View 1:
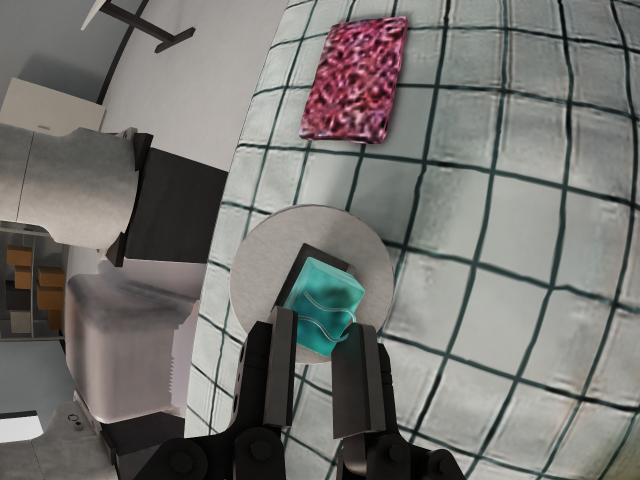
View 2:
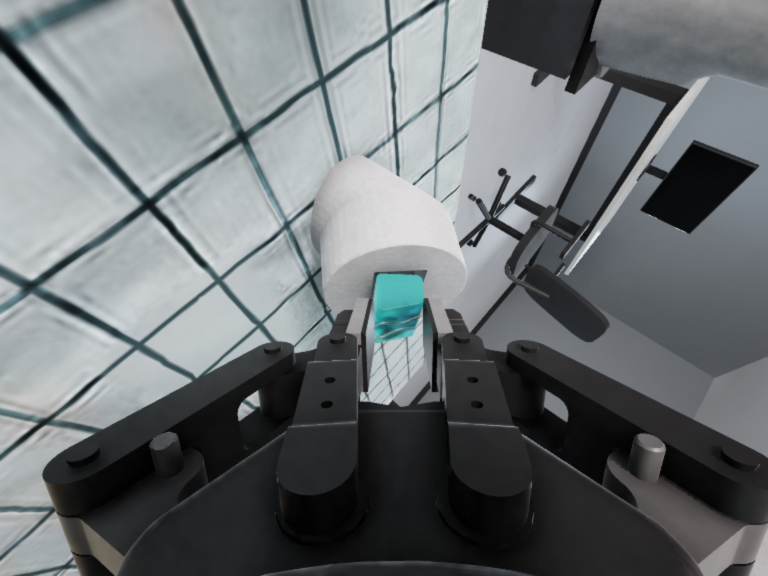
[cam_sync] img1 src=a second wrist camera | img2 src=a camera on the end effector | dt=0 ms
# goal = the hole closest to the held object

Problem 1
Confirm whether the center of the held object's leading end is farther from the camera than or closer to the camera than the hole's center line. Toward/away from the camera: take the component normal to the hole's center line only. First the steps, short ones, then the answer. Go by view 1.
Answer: View 1: leading end at x=314, y=296, hole at x=313, y=290
View 2: leading end at x=395, y=292, hole at x=396, y=291
Let g be the gap along the axis, d the offset away from view 1's camera, and s the offset to the right in view 1
s ≈ -0.2 mm
In view 1 it looks 2.2 mm out along the axis: 0.29 g + 0.96 d = 2.2
In view 2 it looks 0.7 mm out along the axis: 0.85 g - 0.47 d + 0.24 s = 0.7
Solving: g = 1.8 mm, d = 1.7 mm
Answer: Farther
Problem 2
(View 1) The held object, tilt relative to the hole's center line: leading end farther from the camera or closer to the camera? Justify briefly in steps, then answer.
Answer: If it were straight, the held object would be seen about 18° from end-on
It's seen about 24° from end-on
Its back end leans 24 - 18 = 6° farther from the camera, so its leading end points closer to the camera
Answer: Closer
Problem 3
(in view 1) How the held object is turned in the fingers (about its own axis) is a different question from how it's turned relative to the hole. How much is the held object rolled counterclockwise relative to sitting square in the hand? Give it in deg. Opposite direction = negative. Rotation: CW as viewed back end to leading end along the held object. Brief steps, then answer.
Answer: Across its leading end, its midline runs from x=299, y=325 to x=330, y=265
Square in the fingers, that would run from x=303, y=326 to x=325, y=263
So it's rolled about 8° clockwise
Answer: -8
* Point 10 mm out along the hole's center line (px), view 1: x=315, y=298
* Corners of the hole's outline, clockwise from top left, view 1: x=303, y=242, x=357, y=267, x=322, y=335, x=269, y=313
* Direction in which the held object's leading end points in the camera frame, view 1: [-0.17, -0.21, 0.96]
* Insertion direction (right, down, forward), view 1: [-0.10, -0.13, 0.99]
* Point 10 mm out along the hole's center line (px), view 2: x=399, y=309
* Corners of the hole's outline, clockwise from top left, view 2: x=374, y=272, x=427, y=269, x=414, y=306, x=368, y=309
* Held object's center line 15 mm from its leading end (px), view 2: x=396, y=320
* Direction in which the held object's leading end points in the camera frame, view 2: [-0.04, -0.80, 0.60]
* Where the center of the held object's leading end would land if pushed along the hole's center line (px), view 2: x=394, y=289
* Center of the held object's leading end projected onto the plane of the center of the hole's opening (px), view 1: x=314, y=295
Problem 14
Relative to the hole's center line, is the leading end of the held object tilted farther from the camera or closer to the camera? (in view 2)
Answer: Farther
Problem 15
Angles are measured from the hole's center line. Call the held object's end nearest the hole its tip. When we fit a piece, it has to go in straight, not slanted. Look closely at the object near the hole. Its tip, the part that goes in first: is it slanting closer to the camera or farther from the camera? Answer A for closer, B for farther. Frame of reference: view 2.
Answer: B
